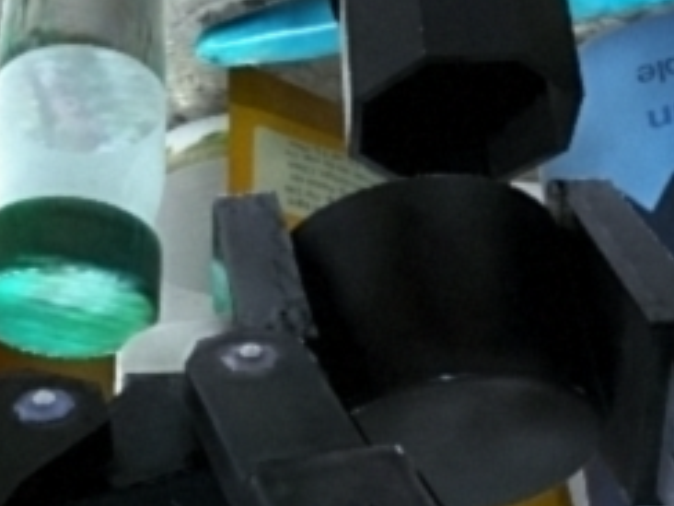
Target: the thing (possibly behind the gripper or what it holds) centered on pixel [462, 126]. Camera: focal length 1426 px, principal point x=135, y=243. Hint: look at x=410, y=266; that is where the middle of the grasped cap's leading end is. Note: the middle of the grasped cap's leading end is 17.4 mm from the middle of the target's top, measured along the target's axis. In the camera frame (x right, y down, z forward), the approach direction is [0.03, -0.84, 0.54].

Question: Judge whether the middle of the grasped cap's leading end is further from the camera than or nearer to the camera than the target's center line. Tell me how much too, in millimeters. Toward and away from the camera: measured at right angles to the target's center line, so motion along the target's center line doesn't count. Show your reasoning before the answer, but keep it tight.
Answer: Leading end at x=410, y=266, target at x=462, y=126
Gap along the axis ≈ 17.4 mm
Pushed straight on, it lands at x=399, y=146
Its miss has a component of 12.4 px further from the camera
Scale that way ≈ 4.83 px/mm
Offset = 12.4 / 4.83 = 2.6 mm
Answer: further, 2.6 mm
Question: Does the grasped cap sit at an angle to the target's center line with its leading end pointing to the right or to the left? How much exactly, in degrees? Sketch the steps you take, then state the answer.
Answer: Leading end at x=410, y=266
20 mm back along its center line: x=439, y=413
If it were straight, that would be at x=423, y=421
The difference has a component of 17.0 px to the right
At about 9.33 px/mm, that's 17.0 / 9.33 = 1.8 mm
Its back end leans asin(1.8 / 20) = 5° that way, so its leading end points to the left
Answer: left, 5 degrees
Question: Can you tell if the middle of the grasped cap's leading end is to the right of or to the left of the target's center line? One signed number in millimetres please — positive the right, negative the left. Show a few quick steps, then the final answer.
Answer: Leading end at x=410, y=266, target at x=462, y=126
Gap along the axis ≈ 17.4 mm
Pushed straight on, it lands at x=399, y=146
Its miss has a component of 64.4 px to the left
Scale that way ≈ 8.35 px/mm
Offset = 64.4 / 8.35 = 7.7 mm
Answer: -7.7
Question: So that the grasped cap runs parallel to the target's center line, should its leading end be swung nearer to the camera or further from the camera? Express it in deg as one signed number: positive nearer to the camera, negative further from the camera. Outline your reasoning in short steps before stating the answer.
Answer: If it were straight, the grasped cap would be seen about 59° from end-on
It's seen about 55° from end-on
Its back end leans 59 - 55 = 4° nearer to the camera, so its leading end points further from the camera
Answer: 4
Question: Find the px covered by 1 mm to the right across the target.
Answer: 8.5
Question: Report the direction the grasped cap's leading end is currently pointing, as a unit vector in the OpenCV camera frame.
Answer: [-0.04, -0.79, 0.61]
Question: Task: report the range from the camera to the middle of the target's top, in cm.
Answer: 17.8 cm
